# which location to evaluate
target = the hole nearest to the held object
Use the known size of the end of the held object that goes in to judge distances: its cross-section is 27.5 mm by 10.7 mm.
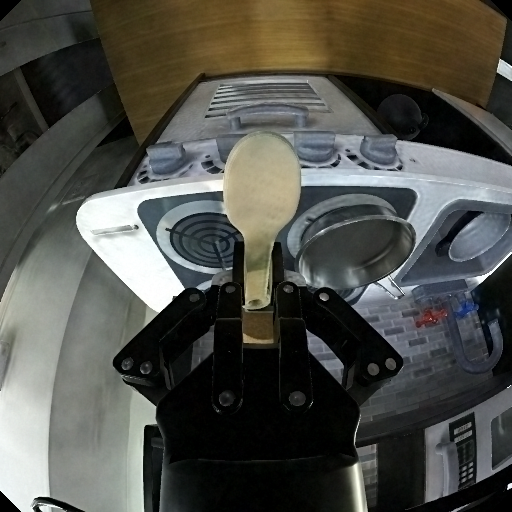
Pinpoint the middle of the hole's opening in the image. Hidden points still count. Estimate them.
[263, 304]
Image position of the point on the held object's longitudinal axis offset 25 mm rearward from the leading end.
[255, 291]
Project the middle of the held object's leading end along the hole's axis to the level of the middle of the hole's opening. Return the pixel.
[254, 305]
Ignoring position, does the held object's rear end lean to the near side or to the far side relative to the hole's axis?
far side
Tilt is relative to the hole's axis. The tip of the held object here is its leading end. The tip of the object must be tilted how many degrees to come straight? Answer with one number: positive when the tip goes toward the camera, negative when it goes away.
-4°
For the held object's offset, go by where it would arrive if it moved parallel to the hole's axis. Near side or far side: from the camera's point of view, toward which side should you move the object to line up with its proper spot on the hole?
Far side
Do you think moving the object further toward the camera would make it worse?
Yes
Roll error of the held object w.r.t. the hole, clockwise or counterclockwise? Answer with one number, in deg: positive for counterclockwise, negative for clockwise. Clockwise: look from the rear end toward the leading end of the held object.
7
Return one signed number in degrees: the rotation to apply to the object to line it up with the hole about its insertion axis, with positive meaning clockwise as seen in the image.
7
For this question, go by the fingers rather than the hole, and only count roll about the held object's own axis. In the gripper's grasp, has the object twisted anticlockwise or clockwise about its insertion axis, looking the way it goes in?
Anticlockwise
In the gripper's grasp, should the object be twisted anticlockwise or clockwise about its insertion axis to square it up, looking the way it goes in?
Clockwise
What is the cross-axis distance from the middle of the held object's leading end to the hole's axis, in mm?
9
